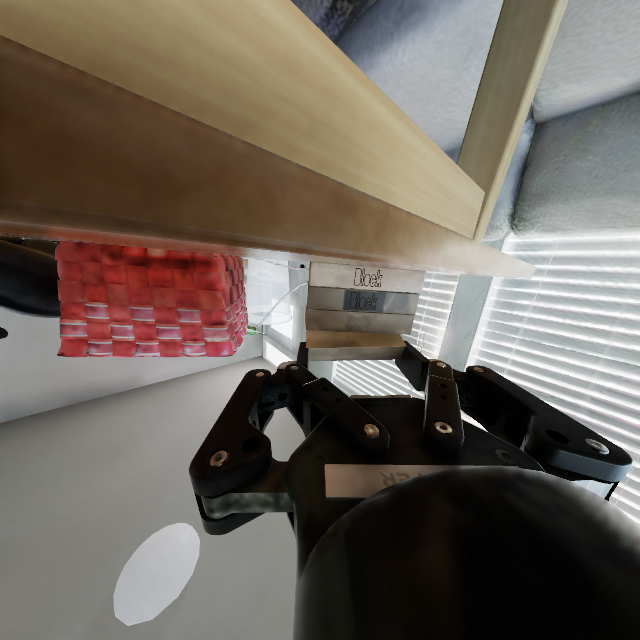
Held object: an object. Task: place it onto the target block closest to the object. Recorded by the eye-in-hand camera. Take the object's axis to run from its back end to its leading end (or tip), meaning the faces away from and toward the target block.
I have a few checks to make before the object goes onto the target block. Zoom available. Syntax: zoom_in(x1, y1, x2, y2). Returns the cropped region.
zoom_in(290, 260, 480, 450)
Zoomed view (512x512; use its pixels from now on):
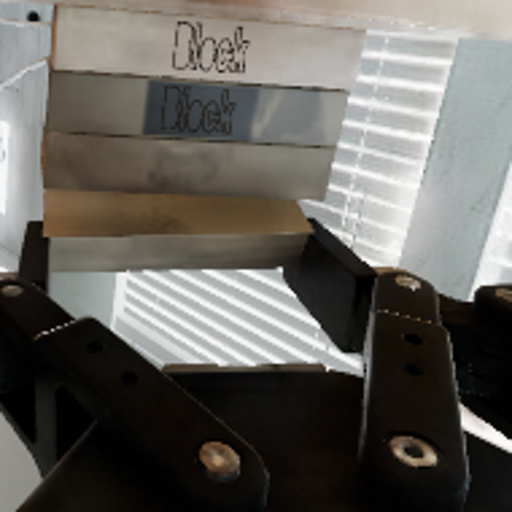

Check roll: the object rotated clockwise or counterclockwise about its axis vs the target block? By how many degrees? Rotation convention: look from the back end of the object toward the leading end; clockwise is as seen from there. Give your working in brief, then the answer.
Across its leading end, its midline runs from (43, 207) to (299, 203)
Matched to the target block, that would run from (43, 211) to (297, 199)
So it's rolled about 3° counterclockwise
Answer: counterclockwise, 3 degrees

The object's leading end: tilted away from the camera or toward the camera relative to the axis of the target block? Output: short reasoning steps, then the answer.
Leading end at (172, 205)
10 mm back along its center line: (168, 230)
If it were straight, that would be at (168, 237)
The difference has a component of 4.5 px away from the camera
At about 1.28 px/mm, that's 4.5 / 1.28 = 3.5 mm
Its back end leans asin(3.5 / 10) = 20° that way, so its leading end points toward the camera
Answer: toward

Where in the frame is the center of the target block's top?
(175, 181)

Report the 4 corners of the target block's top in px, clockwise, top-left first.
(39, 161), (283, 173), (327, 202), (41, 190)

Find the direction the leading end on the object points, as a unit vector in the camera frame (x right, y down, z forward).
[0.01, -0.81, -0.59]

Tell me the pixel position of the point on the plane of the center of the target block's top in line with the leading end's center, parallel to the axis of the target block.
(176, 176)
